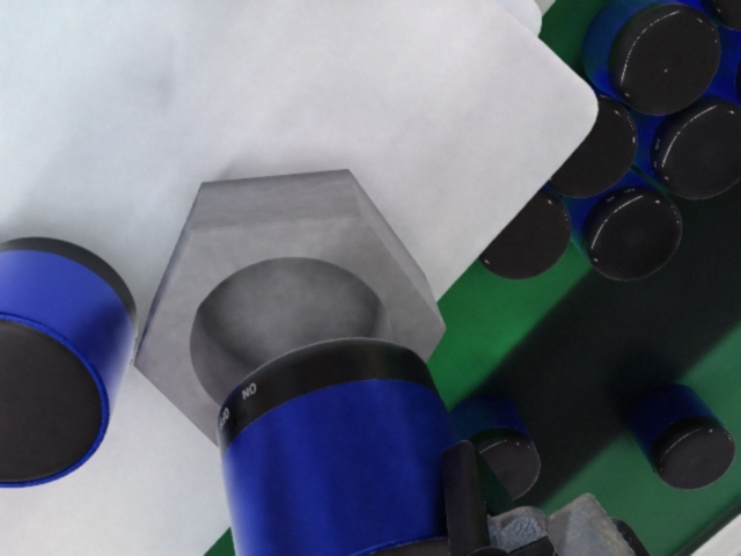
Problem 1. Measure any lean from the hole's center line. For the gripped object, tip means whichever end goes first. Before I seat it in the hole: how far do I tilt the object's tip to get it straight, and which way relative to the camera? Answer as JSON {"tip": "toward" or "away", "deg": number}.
{"tip": "away", "deg": 24}
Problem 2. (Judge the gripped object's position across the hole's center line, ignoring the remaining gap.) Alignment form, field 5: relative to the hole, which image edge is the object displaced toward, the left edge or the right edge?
Right edge
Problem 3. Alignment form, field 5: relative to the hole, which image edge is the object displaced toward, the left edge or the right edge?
Right edge
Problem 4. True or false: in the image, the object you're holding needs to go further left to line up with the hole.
True
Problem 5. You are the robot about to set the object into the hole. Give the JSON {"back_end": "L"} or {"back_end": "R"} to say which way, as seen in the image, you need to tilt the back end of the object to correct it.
{"back_end": "L"}
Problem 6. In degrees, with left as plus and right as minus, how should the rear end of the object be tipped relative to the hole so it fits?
+10°
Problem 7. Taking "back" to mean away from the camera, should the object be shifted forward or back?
back
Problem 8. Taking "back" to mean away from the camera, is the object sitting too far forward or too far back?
too far forward
